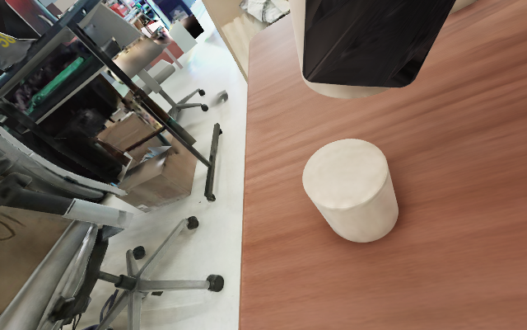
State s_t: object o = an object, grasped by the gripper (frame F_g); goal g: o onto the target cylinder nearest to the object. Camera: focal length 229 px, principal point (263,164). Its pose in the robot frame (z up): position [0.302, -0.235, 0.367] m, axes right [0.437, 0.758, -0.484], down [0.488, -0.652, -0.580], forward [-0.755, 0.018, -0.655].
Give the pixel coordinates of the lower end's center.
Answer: (354,62)
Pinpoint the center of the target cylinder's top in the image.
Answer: (340,169)
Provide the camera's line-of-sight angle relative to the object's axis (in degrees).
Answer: 55 degrees
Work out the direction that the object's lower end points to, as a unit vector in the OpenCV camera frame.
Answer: [0.28, 0.54, 0.79]
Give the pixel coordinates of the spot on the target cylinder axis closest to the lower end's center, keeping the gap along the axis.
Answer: (311,106)
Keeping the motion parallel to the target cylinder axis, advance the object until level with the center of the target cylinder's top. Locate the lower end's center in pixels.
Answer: (372,134)
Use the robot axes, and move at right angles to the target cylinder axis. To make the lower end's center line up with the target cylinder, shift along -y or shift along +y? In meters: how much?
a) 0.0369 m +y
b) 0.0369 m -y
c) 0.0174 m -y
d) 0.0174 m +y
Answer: c
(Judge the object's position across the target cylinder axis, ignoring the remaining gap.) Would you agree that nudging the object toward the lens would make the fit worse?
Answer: No
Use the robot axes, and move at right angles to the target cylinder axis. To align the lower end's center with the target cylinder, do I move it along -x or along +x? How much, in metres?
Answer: +x, 0.0025 m
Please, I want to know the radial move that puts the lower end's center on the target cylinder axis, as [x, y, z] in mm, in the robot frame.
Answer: [2.5, -17.4, 0.0]
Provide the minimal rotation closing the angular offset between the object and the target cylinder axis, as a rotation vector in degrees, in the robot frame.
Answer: [7, -12, 0]
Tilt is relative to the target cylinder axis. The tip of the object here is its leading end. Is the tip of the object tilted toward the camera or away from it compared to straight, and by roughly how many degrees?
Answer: Away from the camera, 7°
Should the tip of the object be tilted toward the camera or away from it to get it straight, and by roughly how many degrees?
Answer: Toward the camera, 7°
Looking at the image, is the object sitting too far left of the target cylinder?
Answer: No
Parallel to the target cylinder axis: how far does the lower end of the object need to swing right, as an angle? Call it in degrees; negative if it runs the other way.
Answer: 12
